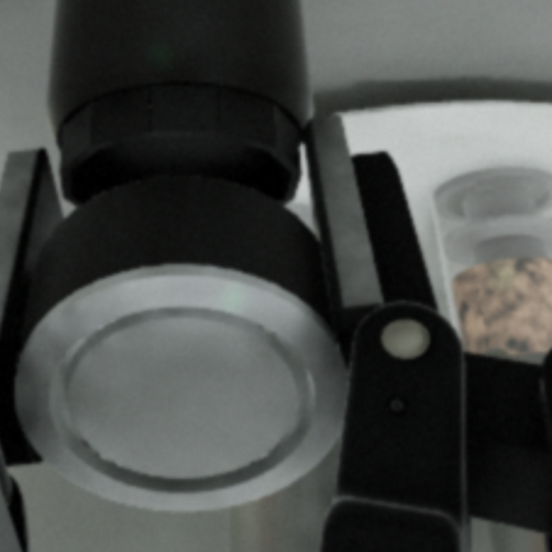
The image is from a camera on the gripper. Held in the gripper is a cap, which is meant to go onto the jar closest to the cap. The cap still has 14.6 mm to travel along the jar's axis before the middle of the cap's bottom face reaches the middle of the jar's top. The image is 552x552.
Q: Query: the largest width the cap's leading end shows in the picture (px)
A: 301 px

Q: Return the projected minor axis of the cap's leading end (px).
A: 223 px

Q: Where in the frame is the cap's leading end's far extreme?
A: (182, 398)

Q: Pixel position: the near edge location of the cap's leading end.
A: (181, 174)

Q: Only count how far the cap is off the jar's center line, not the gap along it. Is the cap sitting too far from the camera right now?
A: Yes

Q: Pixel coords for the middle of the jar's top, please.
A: (180, 185)

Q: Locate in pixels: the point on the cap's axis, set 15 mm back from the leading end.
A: (182, 390)

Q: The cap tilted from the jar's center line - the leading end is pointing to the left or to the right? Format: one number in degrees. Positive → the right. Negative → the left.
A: 0

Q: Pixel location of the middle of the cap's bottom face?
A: (182, 293)

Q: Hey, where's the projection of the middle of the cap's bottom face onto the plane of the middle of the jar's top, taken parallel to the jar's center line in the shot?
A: (181, 190)

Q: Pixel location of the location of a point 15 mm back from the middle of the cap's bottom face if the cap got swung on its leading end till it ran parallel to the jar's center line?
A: (183, 415)

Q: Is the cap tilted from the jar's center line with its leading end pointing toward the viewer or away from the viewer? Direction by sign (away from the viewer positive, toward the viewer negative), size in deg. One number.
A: 25

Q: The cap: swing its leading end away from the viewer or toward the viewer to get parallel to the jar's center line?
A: Toward
